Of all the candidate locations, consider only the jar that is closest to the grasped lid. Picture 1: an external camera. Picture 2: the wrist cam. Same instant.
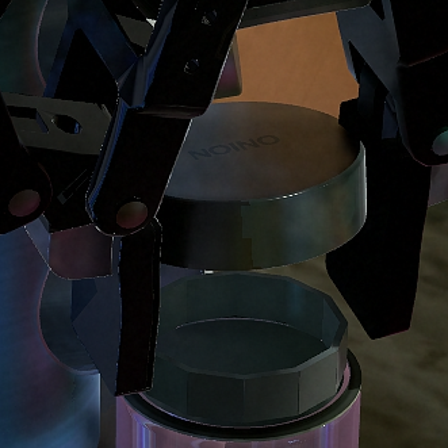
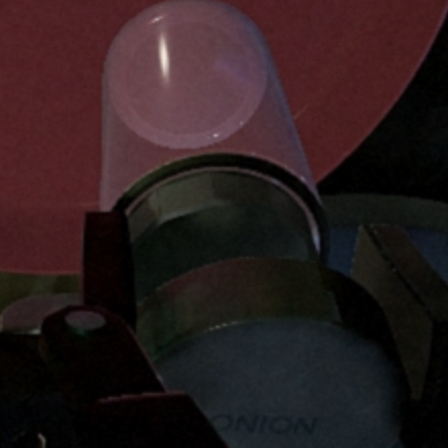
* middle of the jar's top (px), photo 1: (240, 322)
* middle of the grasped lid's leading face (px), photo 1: (238, 217)
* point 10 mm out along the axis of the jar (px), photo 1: (241, 272)
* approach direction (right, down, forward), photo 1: [-0.02, 0.88, 0.47]
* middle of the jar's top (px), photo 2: (218, 286)
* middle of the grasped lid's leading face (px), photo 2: (249, 358)
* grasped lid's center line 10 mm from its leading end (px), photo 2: (259, 408)
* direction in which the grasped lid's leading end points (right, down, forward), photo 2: [0.01, -0.63, 0.78]
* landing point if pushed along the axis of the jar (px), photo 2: (234, 270)
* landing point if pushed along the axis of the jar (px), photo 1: (236, 335)
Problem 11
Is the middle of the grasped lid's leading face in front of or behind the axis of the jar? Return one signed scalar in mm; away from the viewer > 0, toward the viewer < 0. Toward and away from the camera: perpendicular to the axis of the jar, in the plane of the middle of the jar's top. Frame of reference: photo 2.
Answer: -2.9
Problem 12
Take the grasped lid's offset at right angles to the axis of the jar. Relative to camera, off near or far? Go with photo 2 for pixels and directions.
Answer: Near
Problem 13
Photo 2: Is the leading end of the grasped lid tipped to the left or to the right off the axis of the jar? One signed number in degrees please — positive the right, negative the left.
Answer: 0
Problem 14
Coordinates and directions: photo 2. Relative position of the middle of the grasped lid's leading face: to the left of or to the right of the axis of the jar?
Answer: right
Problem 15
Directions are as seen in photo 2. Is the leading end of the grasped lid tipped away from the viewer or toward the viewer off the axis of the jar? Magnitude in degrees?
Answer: toward, 5 deg
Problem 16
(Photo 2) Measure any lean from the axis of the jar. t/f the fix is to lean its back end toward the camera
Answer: true
